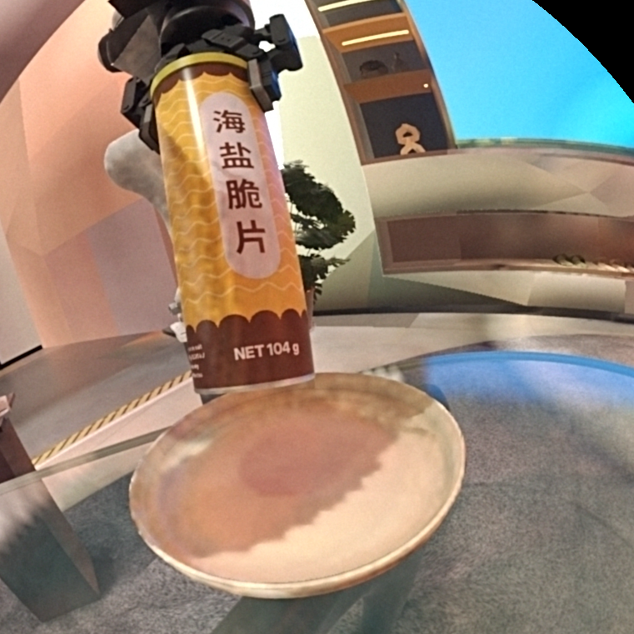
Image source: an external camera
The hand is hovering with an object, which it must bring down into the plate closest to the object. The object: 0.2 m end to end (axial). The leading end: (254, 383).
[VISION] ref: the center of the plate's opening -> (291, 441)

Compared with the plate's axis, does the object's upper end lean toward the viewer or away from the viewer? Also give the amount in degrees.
Away, 17 degrees

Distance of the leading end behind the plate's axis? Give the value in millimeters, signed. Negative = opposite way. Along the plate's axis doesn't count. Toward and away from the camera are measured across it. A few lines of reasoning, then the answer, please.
Leading end at (254, 383), plate at (291, 441)
Gap along the axis ≈ 36.8 mm
Pushed straight in, it lands at (267, 439)
Its miss has a component of 7.4 px away from the viewer
Scale that way ≈ 0.91 px/mm
Offset = 7.4 / 0.91 = 8.1 mm
Answer: +8.1

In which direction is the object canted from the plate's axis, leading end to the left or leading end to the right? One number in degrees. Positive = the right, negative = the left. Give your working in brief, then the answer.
Leading end at (254, 383)
50 mm back along its center line: (242, 294)
If it were straight, that would be at (232, 295)
The difference has a component of 8.6 px to the right
At about 1.89 px/mm, that's 8.6 / 1.89 = 4.6 mm
Its upper end leans asin(4.6 / 50) = 5° that way, so its leading end points to the left
Answer: -5

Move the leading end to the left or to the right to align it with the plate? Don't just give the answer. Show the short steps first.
Leading end at (254, 383), plate at (291, 441)
Gap along the axis ≈ 36.8 mm
Pushed straight in, it lands at (267, 439)
Its miss has a component of 22.5 px to the left
Scale that way ≈ 1.7 px/mm
Offset = 22.5 / 1.7 = 13.2 mm
Answer: Right

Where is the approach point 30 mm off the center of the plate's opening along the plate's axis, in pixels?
(282, 395)

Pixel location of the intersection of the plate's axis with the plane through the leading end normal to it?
(280, 384)
